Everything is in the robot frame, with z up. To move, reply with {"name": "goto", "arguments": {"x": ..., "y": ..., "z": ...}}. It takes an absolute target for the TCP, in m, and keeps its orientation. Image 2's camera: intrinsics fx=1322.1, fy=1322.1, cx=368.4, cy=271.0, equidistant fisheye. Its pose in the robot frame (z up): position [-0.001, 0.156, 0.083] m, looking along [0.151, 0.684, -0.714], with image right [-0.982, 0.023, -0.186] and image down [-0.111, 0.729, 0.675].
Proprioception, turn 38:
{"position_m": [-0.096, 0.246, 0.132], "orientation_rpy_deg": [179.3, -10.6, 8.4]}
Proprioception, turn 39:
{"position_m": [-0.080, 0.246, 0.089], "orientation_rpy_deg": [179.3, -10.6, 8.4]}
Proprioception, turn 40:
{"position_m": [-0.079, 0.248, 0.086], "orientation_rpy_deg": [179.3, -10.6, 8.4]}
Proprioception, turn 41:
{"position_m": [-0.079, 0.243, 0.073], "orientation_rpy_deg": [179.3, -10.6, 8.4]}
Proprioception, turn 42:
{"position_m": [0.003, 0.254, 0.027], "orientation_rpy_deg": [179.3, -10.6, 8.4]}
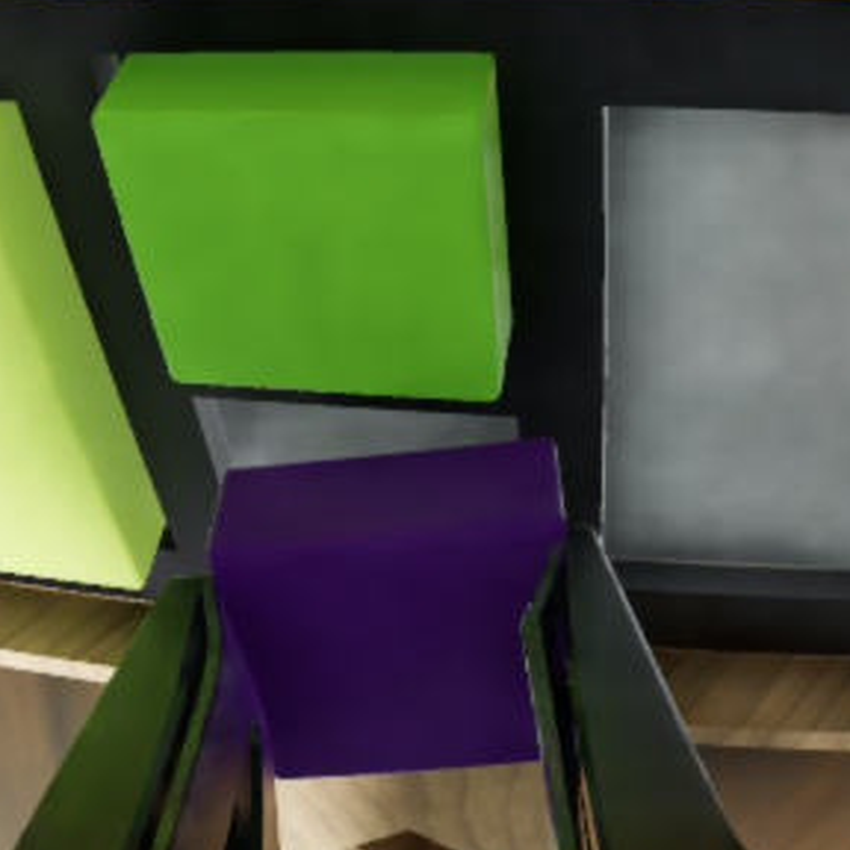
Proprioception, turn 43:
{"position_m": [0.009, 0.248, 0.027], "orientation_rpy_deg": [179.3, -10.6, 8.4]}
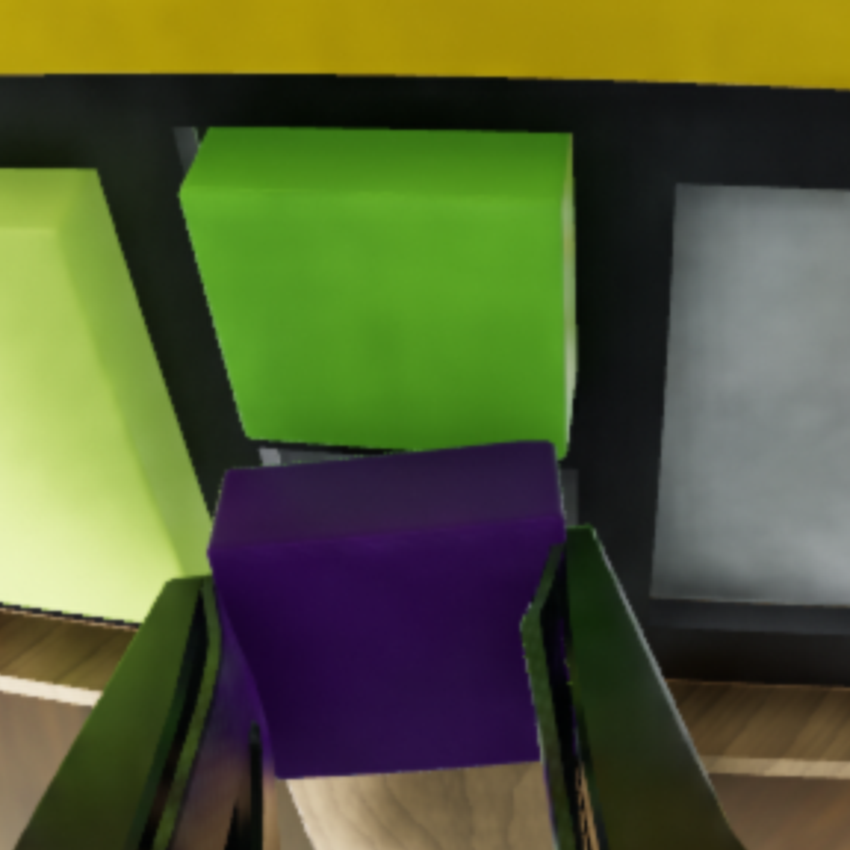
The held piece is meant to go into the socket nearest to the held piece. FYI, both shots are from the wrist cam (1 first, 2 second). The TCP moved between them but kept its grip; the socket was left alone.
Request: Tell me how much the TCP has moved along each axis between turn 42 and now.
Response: [0.006, -0.006, 0.000]
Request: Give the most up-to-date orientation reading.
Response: [179.3, -10.6, 8.4]
